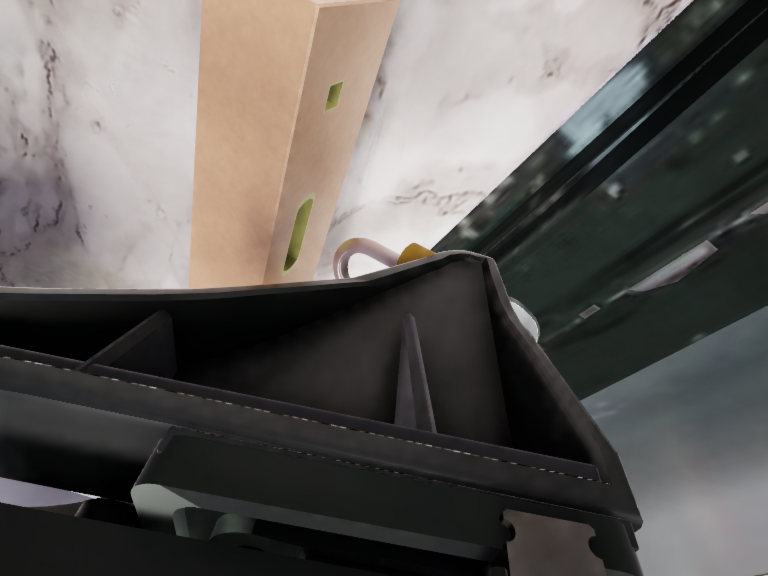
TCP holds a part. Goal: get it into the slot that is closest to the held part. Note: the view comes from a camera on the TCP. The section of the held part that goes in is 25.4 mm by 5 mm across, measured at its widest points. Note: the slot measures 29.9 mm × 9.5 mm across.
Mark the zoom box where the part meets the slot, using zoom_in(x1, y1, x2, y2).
zoom_in(260, 170, 420, 330)
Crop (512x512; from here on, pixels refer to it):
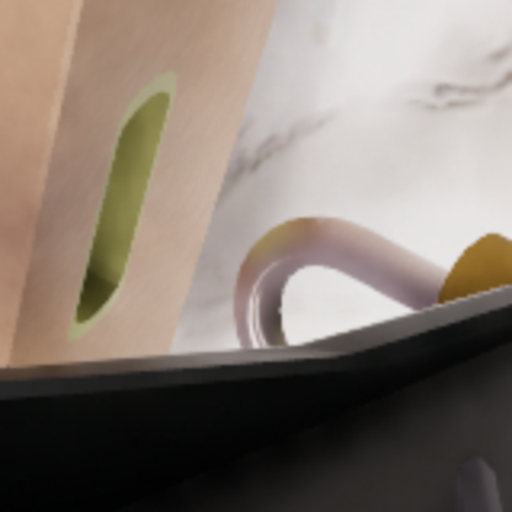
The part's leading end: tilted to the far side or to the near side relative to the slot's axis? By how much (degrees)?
14° to the far side
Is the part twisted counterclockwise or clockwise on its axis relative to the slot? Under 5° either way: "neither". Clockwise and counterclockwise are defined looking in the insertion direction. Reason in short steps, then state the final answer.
Across its leading end, its midline runs from (231, 326) to (247, 233)
Matched to the slot, that would run from (233, 325) to (245, 234)
So it's rolled about 3° clockwise
Final answer: neither
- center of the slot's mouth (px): (120, 213)
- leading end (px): (239, 280)
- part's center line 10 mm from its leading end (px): (316, 324)
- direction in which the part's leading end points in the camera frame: [-0.82, -0.46, 0.33]
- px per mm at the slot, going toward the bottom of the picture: 9.5
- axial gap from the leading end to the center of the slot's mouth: 14.6 mm
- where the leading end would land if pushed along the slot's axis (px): (121, 211)
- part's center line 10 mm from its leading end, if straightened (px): (321, 329)
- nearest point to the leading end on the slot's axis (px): (238, 282)
